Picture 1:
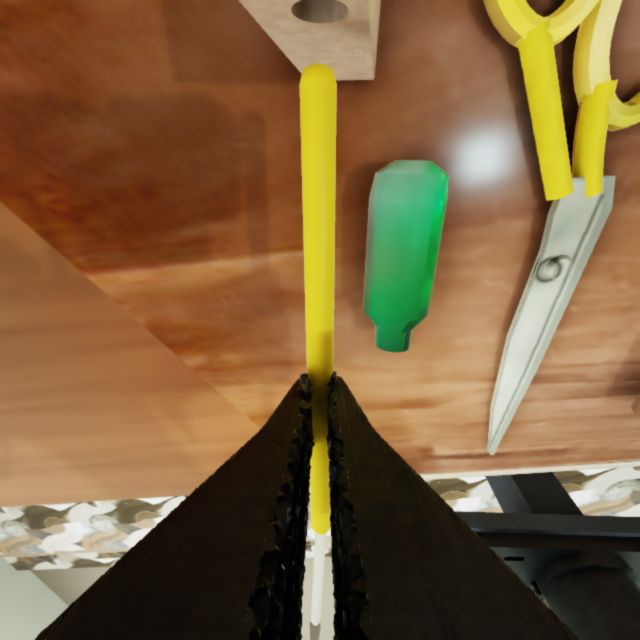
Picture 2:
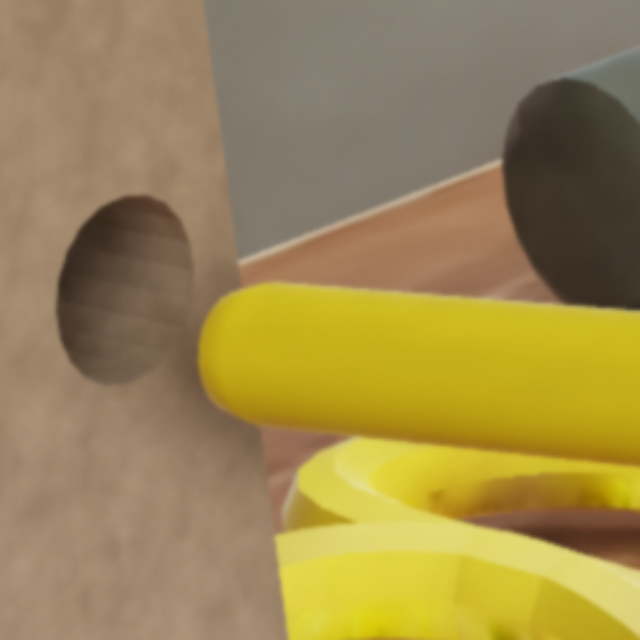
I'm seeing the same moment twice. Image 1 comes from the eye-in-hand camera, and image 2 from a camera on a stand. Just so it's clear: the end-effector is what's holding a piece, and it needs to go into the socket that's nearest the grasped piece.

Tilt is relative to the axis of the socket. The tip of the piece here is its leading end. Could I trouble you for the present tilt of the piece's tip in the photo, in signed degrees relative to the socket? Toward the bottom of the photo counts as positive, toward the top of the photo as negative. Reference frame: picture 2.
+5.3°
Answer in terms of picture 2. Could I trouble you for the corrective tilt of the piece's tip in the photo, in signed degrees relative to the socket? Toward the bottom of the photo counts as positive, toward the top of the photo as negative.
-5.3°
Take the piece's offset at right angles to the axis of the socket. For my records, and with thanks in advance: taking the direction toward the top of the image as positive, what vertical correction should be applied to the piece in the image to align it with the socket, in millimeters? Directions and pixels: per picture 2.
+2 mm
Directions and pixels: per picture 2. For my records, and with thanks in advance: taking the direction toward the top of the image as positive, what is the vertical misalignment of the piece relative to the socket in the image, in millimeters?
-2 mm
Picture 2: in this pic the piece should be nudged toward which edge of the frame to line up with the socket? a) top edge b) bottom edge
a
